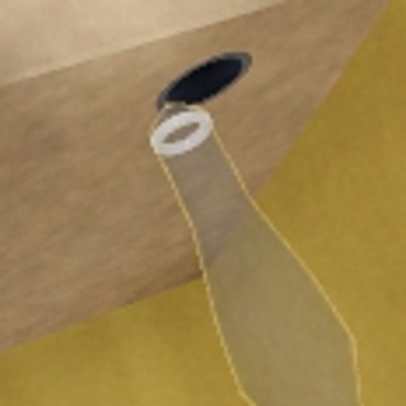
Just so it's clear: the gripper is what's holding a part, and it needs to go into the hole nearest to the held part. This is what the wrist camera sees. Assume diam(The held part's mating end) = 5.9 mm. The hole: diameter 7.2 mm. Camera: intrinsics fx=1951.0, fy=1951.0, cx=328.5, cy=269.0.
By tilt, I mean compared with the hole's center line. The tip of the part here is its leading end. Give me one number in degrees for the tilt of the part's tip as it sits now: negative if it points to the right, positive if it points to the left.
-2°
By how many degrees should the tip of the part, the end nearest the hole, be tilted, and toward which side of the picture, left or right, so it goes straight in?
2° to the left
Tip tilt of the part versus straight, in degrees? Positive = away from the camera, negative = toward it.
+8°
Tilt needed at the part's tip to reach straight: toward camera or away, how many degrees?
Toward, 8°
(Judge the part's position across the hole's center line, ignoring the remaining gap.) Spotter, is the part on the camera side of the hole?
Yes
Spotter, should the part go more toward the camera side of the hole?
No
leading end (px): (166, 103)
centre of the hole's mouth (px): (204, 82)
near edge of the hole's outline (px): (196, 68)
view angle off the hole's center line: 69°
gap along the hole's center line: 1.1 mm
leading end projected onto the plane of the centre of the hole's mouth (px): (160, 91)
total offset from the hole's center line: 4.6 mm
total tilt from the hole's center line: 8°
